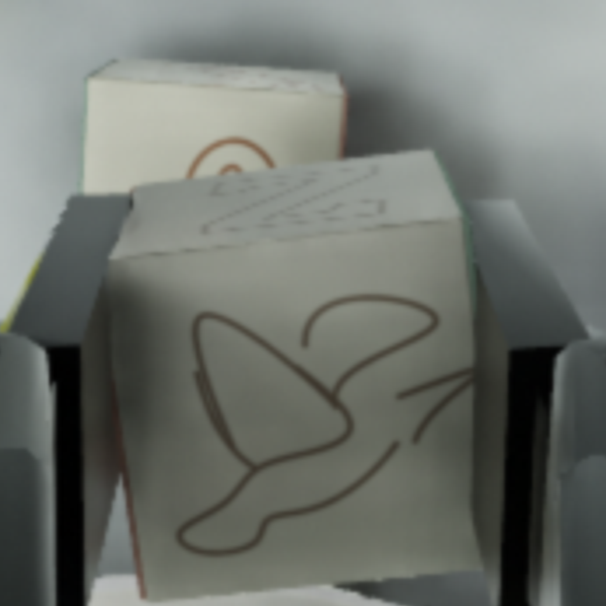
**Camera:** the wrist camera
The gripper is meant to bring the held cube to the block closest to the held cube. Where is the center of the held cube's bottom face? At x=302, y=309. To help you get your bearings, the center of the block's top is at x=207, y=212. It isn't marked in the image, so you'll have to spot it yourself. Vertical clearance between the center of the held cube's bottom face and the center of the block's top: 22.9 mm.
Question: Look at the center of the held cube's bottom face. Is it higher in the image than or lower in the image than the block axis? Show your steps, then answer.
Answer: Leading end at x=302, y=309, block at x=207, y=212
Gap along the axis ≈ 22.9 mm
Pushed straight on, it lands at x=301, y=261
Its miss has a component of 48.7 px down in the image
Scale that way ≈ 8.52 px/mm
Offset = 48.7 / 8.52 = 5.7 mm
Answer: Lower
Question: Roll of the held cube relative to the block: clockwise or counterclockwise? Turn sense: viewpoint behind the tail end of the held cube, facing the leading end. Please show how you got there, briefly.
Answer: Across its leading end, its midline runs from x=152, y=326 to x=454, y=292
Matched to the block, that would run from x=151, y=298 to x=454, y=321
So it's rolled about 11° counterclockwise
Answer: Counterclockwise
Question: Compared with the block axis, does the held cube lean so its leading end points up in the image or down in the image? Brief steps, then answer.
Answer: Leading end at x=302, y=309
20 mm back along its center line: x=301, y=376
If it were straight, that would be at x=303, y=365
The difference has a component of 10.8 px down in the image
At about 11.23 px/mm, that's 10.8 / 11.23 = 1.0 mm
Its tail end leans asin(1.0 / 20) = 3° that way, so its leading end points up in the image
Answer: Up
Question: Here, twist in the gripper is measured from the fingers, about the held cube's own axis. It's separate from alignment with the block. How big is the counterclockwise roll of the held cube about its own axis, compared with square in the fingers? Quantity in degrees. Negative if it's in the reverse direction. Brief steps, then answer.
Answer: Across its leading end, its midline runs from x=152, y=326 to x=454, y=292
Square in the fingers, that would run from x=151, y=307 to x=454, y=312
So it's rolled about 8° counterclockwise
Answer: 8
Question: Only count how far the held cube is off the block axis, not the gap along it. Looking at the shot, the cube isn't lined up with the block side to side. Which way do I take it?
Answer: Left
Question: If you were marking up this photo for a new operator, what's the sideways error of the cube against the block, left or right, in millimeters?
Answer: Right, 10.9 mm
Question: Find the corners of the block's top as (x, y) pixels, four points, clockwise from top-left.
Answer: x=82, y=74, x=350, y=93, x=331, y=348, x=68, y=328
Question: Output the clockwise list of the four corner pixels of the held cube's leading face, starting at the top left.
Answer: x=131, y=184, x=437, y=147, x=470, y=433, x=172, y=465
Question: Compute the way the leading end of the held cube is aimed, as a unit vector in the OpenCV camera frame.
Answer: [0.04, -0.14, 0.99]
